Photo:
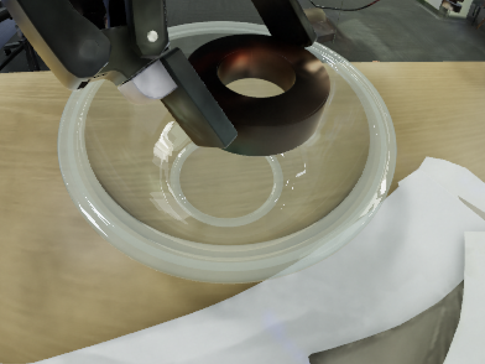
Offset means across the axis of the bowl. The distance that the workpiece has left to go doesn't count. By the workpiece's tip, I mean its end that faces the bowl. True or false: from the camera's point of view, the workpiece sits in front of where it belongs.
True

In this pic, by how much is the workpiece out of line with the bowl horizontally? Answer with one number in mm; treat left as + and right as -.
-12.9 mm
